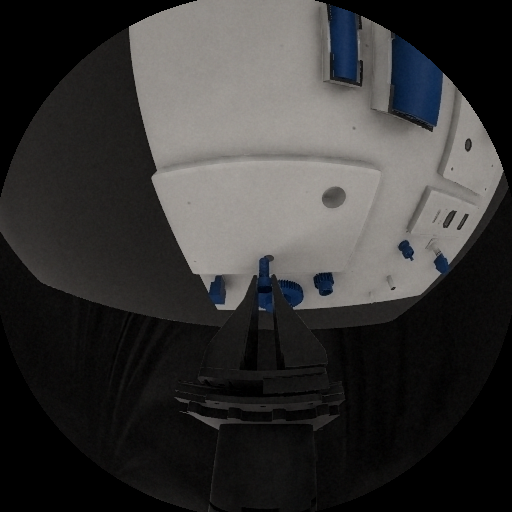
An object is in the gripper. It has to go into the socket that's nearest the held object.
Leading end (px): (264, 260)
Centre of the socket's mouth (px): (268, 258)
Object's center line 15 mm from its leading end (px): (264, 275)
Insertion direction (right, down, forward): [0.02, -0.75, 0.66]
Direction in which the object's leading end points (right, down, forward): [0.02, -0.77, 0.64]
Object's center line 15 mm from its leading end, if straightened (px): (264, 274)
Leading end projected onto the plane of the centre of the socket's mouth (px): (264, 259)
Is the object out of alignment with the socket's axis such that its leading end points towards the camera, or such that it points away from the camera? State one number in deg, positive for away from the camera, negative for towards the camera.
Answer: -2
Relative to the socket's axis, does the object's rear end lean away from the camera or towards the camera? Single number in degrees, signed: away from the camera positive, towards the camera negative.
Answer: +2
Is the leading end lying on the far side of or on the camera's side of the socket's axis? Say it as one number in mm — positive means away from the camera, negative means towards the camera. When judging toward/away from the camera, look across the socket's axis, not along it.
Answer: +1.6
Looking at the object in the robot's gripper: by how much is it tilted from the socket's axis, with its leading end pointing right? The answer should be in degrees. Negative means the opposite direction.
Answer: 0
